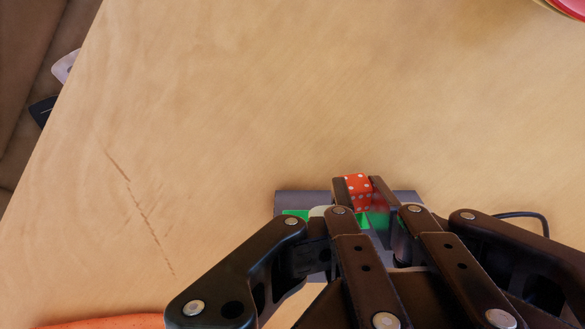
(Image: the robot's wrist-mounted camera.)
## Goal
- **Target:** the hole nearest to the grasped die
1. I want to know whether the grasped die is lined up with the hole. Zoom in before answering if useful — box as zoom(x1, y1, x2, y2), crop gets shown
zoom(300, 150, 410, 260)
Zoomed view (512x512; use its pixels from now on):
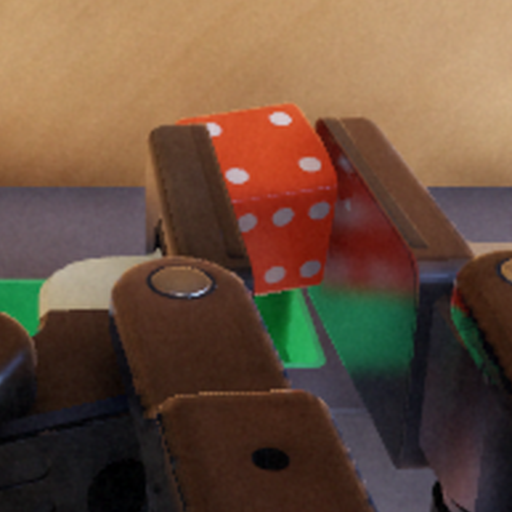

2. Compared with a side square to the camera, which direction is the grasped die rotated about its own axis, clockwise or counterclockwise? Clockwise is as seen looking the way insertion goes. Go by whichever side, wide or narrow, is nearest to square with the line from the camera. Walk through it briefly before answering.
Across its leading end, its midline runs from (182, 263) to (308, 242)
Square to the camera, that would run from (179, 243) to (314, 262)
So it's rolled about 26° counterclockwise
Final answer: counterclockwise

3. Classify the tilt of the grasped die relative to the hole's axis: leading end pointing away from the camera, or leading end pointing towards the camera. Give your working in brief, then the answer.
Leading end at (246, 252)
10 mm back along its center line: (254, 184)
If it were straight, that would be at (254, 177)
The difference has a component of 6.7 px towards the camera
At about 4.59 px/mm, that's 6.7 / 4.59 = 1.5 mm
Its rear end leans asin(1.5 / 10) = 9° that way, so its leading end points away from the camera
Final answer: away

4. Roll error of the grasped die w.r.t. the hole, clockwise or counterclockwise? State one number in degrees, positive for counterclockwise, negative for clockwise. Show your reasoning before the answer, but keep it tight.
Across its leading end, its midline runs from (182, 263) to (308, 242)
Matched to the hole, that would run from (179, 253) to (313, 251)
So it's rolled about 12° counterclockwise
Final answer: 12

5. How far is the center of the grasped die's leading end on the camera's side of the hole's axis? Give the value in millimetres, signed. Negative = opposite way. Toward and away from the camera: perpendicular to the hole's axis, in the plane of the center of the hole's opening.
3.3

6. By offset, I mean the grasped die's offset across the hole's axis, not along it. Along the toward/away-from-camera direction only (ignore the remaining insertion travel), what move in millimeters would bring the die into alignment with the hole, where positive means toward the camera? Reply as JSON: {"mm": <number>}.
{"mm": -3.3}

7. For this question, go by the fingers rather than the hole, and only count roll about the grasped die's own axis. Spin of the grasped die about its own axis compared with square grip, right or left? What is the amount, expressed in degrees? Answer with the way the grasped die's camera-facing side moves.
right, 11 degrees

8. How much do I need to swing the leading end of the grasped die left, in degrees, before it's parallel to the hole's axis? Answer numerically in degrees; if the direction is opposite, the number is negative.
-1
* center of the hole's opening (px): (239, 321)
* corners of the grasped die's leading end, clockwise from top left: (161, 220), (283, 200), (336, 287), (205, 309)
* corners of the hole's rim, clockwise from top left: (164, 282), (292, 283), (320, 363), (181, 363)
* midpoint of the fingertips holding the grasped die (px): (254, 198)
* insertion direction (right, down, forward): [-0.01, 0.89, 0.45]
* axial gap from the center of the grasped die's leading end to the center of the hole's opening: 11.9 mm
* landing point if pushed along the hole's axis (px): (237, 337)
